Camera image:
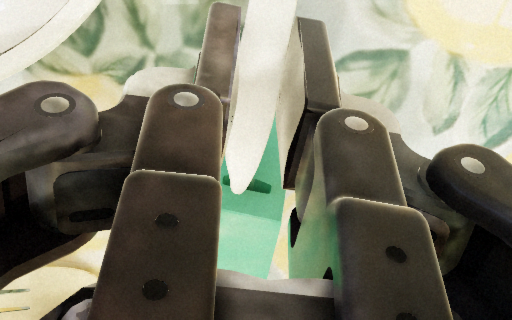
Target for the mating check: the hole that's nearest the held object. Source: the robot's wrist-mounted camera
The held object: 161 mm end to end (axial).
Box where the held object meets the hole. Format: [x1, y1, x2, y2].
[130, 30, 330, 230]
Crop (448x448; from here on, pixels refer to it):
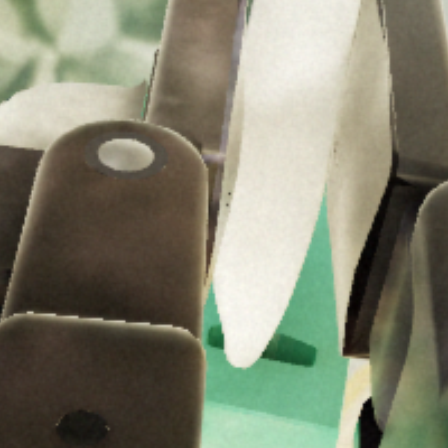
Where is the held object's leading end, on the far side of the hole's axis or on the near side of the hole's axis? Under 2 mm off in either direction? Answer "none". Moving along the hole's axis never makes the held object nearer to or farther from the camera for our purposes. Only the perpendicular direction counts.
near side
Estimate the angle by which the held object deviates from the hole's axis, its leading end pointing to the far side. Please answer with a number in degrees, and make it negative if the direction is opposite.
-7
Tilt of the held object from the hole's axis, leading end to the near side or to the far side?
near side
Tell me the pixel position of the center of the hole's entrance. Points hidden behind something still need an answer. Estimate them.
(262, 343)
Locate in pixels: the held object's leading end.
(241, 361)
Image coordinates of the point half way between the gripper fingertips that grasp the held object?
(294, 53)
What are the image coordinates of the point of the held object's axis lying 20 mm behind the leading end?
(264, 220)
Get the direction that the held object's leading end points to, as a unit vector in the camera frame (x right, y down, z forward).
[-0.15, 0.84, 0.53]
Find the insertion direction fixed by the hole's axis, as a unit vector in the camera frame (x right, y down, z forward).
[-0.15, 0.77, 0.62]
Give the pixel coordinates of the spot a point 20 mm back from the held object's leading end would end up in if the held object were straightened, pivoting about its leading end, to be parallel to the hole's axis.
(264, 231)
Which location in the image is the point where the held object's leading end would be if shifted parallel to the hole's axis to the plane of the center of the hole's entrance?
(237, 379)
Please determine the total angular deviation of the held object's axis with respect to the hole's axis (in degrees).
7
